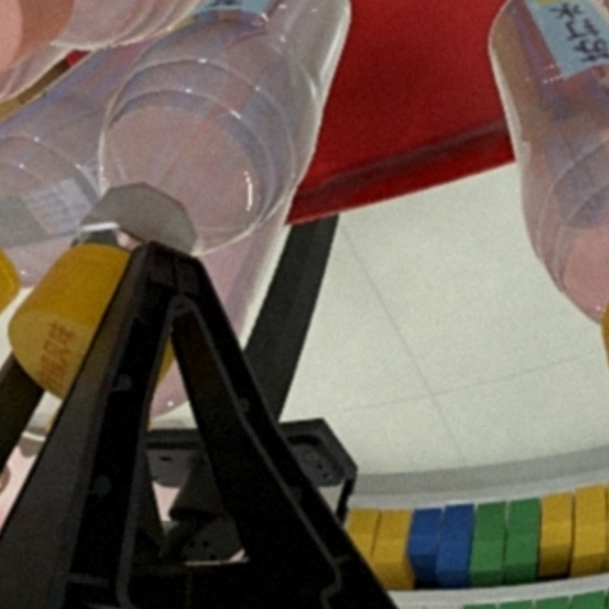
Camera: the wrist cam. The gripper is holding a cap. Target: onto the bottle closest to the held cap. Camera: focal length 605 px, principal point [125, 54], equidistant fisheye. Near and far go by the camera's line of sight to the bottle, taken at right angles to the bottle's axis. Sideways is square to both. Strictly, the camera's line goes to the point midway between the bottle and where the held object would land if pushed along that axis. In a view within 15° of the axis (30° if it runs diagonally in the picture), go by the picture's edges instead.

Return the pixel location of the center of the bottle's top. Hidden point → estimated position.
[118, 267]
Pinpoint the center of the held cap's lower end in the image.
[118, 304]
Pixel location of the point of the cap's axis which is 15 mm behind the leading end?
[83, 355]
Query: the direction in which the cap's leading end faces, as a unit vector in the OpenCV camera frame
[0.44, -0.36, 0.82]
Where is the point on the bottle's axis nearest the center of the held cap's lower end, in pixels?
[95, 300]
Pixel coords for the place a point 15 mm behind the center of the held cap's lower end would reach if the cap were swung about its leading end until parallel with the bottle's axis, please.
[84, 356]
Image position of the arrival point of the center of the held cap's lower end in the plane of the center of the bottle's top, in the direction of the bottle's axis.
[141, 270]
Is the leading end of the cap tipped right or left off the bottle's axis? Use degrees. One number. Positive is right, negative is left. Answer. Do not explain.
1
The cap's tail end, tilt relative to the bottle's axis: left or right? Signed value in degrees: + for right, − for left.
-1
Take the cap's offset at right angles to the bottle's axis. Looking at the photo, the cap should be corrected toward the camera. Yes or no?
No
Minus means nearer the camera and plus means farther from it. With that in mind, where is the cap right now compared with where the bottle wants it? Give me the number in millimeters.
-3.5 mm
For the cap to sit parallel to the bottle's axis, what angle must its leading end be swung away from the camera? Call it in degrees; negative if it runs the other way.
-1
